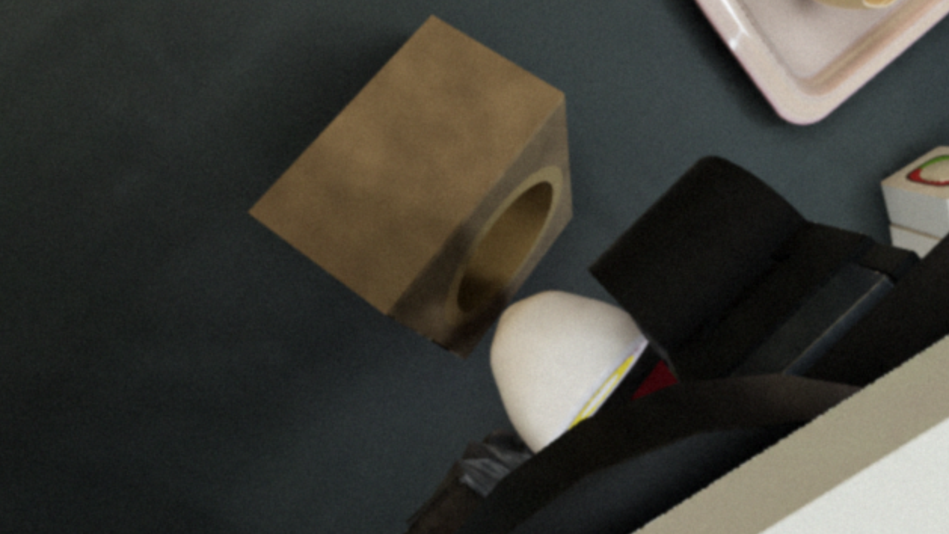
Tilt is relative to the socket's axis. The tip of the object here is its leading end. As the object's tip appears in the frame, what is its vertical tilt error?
Tip tilted up
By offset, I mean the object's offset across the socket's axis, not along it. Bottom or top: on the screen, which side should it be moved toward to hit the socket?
top
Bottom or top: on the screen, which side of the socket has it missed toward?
bottom
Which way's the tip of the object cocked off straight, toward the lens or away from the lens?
Away
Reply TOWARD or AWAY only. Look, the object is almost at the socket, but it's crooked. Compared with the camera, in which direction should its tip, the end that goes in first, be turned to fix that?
TOWARD
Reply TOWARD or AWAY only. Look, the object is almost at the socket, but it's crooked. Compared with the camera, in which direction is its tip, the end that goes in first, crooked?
AWAY
